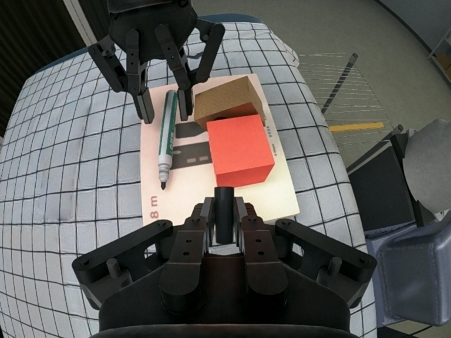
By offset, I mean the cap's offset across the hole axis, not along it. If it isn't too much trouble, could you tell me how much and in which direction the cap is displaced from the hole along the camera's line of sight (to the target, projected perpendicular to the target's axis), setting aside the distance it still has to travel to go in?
10 mm toward the camera

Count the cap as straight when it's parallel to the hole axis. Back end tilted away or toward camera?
away
